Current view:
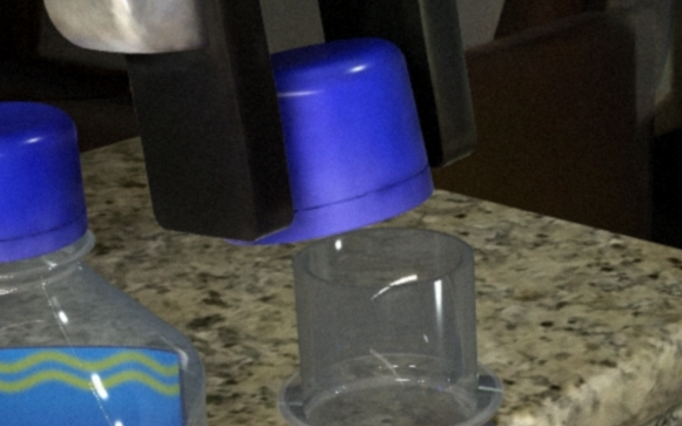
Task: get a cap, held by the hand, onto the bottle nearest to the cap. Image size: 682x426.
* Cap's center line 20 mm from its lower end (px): (296, 73)
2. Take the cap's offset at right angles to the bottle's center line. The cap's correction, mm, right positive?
7 mm
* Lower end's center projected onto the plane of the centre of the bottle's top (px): (329, 250)
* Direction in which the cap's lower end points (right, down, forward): [0.21, 0.96, 0.21]
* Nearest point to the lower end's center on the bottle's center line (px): (381, 219)
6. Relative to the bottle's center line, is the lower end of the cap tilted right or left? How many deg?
Right, 9°
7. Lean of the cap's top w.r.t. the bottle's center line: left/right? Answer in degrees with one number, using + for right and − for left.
-9
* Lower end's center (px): (327, 212)
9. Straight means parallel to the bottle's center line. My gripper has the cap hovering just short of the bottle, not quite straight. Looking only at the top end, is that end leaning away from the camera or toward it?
Away from the camera.
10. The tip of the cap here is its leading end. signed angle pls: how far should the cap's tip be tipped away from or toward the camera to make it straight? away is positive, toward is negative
+7°
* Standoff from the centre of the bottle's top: 6 mm
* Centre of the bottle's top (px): (383, 257)
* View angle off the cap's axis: 78°
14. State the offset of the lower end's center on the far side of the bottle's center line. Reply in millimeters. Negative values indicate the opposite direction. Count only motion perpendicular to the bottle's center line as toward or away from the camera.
4
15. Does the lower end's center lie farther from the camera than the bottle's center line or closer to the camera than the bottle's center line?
Farther
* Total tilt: 11°
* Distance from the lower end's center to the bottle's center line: 8 mm
